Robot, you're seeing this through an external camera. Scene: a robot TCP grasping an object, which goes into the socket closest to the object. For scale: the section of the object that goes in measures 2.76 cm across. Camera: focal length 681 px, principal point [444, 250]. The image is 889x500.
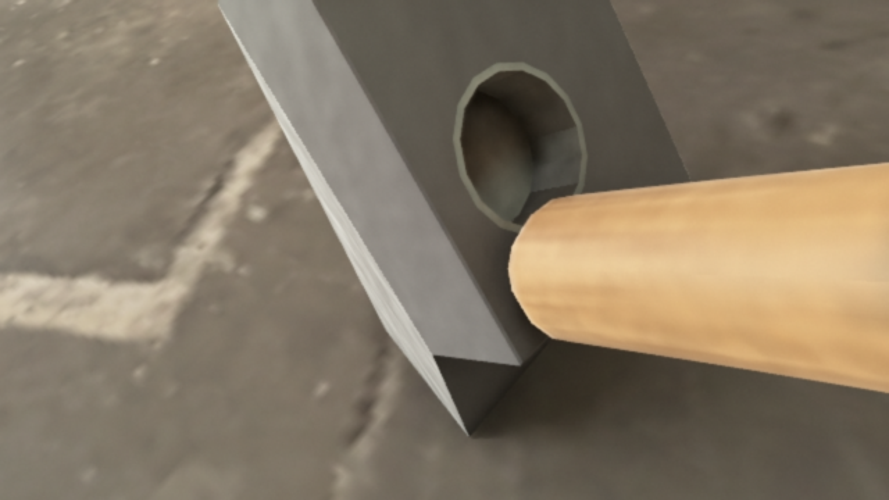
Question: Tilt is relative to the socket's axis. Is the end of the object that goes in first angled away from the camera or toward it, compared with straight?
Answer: away
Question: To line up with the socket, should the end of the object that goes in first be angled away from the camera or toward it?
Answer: toward
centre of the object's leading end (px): [554, 269]
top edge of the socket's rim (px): [512, 69]
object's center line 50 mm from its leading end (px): [775, 265]
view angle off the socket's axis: 42°
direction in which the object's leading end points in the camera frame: [-0.45, 0.04, 0.89]
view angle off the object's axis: 36°
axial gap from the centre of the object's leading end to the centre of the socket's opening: 4.3 mm
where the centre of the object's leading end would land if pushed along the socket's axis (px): [539, 269]
